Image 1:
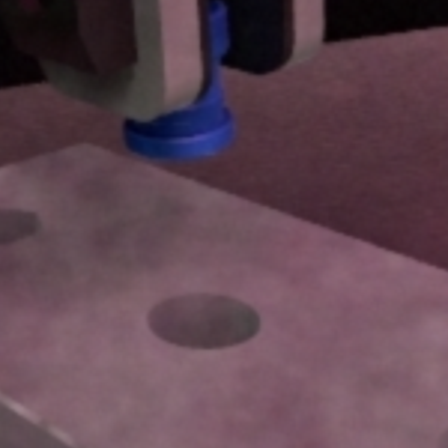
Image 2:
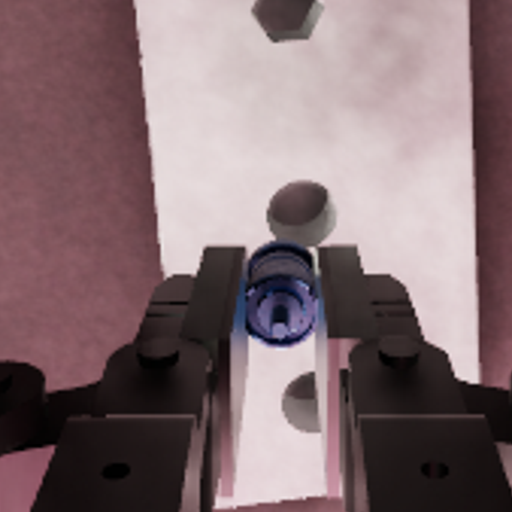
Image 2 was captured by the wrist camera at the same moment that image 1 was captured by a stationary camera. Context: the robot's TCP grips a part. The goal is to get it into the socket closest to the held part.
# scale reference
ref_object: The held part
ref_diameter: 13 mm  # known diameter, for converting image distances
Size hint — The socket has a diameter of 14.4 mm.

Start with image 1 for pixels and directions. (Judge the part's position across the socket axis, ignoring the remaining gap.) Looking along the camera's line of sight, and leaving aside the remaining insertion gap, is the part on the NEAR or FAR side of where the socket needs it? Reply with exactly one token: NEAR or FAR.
NEAR

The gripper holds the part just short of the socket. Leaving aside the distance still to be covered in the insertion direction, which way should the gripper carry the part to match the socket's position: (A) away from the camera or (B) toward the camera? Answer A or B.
A

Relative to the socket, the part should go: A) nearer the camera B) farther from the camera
B

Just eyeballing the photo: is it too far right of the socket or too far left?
It's too far left.

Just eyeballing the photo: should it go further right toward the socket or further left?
It should go further right.

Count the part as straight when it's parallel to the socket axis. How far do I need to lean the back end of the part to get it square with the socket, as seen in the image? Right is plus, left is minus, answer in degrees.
5°

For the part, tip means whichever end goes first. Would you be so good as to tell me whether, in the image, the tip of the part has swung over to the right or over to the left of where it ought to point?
It has swung 5° over to the right.

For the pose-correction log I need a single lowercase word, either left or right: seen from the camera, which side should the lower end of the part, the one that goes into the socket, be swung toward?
left

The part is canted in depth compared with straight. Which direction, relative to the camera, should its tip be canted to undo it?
Toward the camera

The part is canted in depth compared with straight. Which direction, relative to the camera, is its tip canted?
Away from the camera

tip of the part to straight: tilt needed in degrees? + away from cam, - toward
-4°
